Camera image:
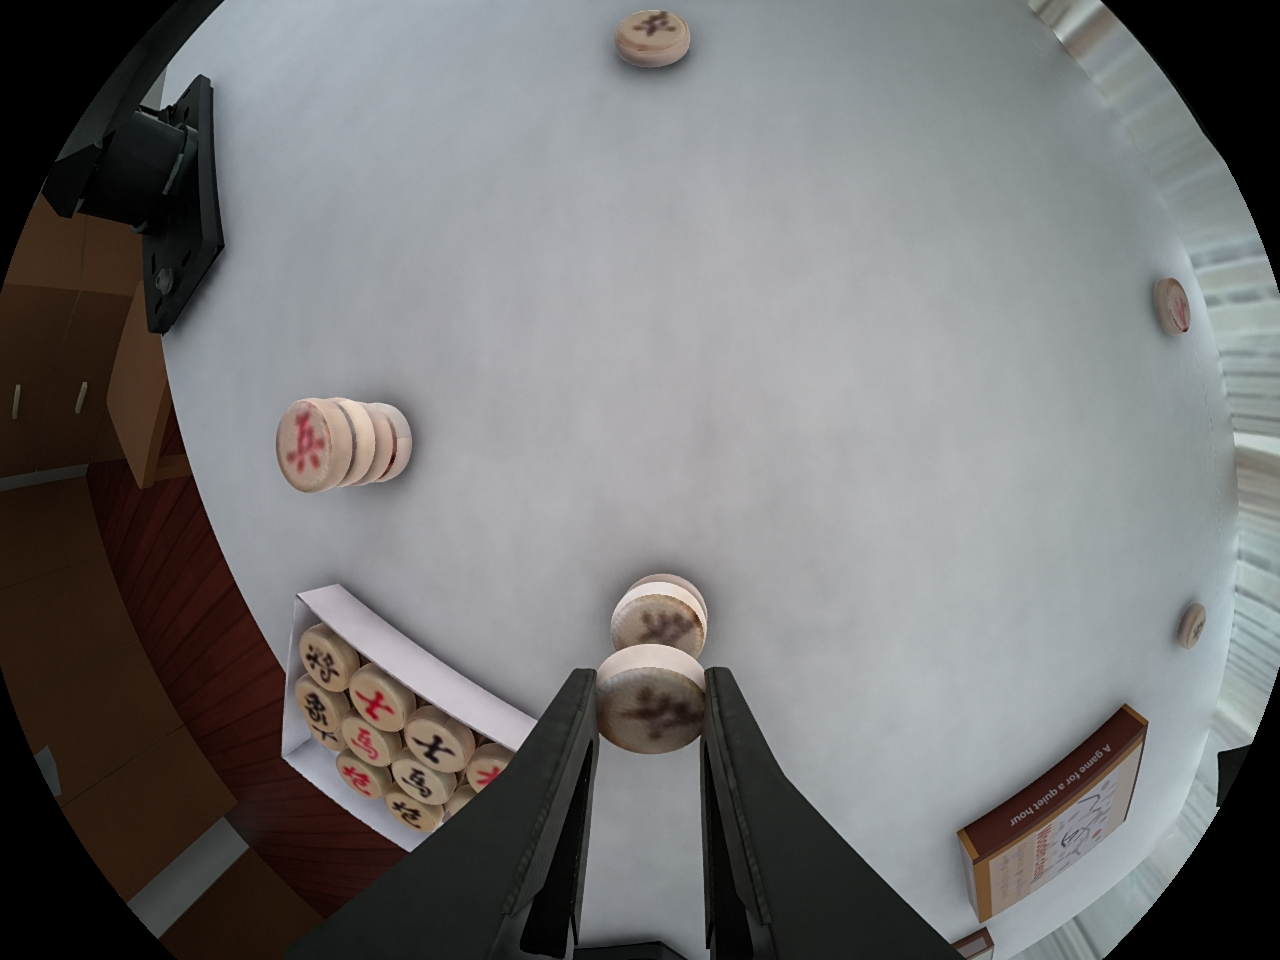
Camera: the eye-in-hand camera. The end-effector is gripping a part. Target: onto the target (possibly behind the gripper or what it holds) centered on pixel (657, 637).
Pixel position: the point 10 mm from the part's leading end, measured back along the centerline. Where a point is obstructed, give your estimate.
(649, 716)
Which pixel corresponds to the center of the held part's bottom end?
(651, 688)
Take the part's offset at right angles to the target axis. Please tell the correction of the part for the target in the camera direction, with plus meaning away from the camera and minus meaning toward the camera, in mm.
-1.7 mm
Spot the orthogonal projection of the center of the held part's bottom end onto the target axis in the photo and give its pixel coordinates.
(650, 681)
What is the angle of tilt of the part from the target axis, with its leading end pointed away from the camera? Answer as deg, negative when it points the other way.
-3
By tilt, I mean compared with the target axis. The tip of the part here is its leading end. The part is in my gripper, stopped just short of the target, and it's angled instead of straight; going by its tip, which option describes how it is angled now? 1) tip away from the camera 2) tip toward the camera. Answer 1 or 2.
2
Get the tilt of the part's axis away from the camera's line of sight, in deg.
37
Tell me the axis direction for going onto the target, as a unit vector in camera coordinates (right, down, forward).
[0.10, -0.13, 0.99]
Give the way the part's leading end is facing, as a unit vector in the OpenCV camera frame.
[0.05, -0.20, 0.98]
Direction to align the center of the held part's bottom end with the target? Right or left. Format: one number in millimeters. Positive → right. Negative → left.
-0.4
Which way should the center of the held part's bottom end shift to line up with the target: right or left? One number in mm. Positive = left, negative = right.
0.4
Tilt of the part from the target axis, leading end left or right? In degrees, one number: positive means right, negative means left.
-4
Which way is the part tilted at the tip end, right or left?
Left
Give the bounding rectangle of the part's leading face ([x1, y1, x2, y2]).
[594, 640, 708, 729]
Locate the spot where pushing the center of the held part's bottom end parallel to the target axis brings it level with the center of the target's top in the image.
(658, 642)
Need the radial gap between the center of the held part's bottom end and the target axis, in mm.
1.7
